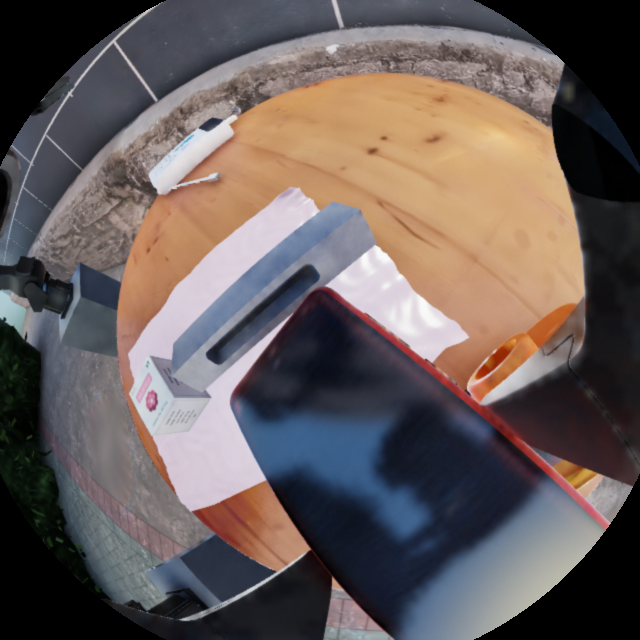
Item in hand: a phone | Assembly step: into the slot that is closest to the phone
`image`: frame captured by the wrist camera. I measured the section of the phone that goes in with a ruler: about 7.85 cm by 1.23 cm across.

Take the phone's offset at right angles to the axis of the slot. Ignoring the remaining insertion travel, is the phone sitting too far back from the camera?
Yes.
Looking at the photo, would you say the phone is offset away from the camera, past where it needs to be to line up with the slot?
Yes
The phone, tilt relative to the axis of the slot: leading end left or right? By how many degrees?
left, 8.2°
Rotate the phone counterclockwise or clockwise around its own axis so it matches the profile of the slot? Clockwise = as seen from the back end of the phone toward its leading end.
clockwise
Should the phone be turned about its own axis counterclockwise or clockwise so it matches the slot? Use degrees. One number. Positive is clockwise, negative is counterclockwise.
9.0
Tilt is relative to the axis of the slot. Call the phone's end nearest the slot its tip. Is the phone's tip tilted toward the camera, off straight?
Yes.
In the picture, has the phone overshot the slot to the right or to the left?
It has overshot to the right.
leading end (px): (274, 346)
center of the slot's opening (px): (259, 317)
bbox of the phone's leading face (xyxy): [232, 287, 322, 396]
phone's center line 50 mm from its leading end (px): (332, 423)
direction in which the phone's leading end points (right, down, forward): [-0.54, -0.51, 0.67]
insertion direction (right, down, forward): [-0.41, -0.53, 0.74]
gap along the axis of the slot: 20.1 mm
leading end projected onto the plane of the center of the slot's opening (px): (264, 324)
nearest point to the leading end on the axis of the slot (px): (269, 338)
